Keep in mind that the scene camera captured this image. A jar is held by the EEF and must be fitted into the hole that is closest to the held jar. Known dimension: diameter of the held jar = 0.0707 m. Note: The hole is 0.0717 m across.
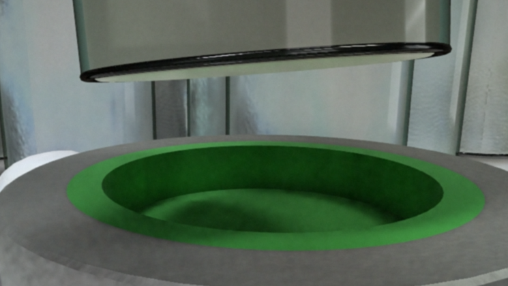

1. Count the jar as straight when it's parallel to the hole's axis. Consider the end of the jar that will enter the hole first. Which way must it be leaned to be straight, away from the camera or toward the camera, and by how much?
Away from the camera, 4°

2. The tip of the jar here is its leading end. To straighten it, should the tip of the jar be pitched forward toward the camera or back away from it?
The tip should be pitched back away from the camera.

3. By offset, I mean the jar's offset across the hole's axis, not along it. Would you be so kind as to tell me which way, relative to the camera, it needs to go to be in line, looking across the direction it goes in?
Away from the camera

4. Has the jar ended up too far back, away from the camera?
No

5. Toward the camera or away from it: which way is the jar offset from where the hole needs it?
Toward

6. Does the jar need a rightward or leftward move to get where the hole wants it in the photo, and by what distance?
Rightward, 2.1 mm

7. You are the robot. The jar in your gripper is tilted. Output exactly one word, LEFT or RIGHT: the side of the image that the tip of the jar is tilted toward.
RIGHT

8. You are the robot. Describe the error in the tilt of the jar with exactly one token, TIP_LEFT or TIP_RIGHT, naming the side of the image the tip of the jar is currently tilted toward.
TIP_RIGHT

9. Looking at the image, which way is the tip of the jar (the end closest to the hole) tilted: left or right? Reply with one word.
right
